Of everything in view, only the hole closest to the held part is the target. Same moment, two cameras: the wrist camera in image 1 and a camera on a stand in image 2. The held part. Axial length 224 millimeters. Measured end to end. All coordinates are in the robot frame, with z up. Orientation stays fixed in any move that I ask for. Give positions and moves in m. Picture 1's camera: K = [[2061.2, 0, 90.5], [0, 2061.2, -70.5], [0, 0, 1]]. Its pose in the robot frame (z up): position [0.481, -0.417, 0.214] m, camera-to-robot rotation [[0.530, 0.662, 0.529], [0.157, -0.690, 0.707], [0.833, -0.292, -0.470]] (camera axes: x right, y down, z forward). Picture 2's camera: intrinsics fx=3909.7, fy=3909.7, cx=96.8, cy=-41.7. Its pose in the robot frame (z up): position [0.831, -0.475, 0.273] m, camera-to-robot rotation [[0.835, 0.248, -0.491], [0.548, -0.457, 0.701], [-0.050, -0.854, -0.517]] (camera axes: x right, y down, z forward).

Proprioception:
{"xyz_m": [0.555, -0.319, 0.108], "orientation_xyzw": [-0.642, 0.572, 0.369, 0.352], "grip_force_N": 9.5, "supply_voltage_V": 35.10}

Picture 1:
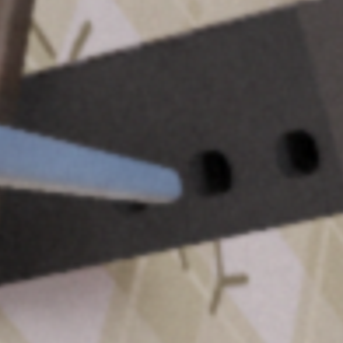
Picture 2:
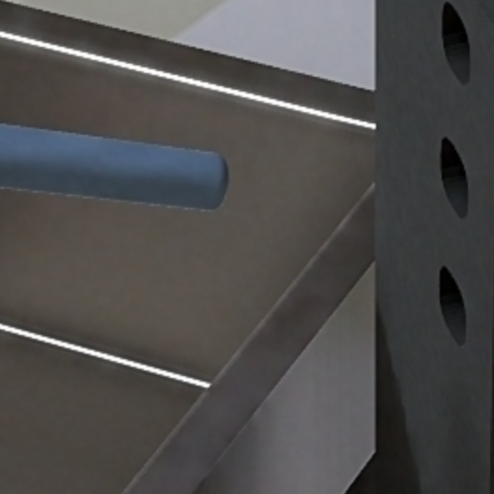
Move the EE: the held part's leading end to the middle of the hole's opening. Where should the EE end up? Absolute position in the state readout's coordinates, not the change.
[0.570, -0.304, 0.105]
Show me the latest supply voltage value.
35.10 V
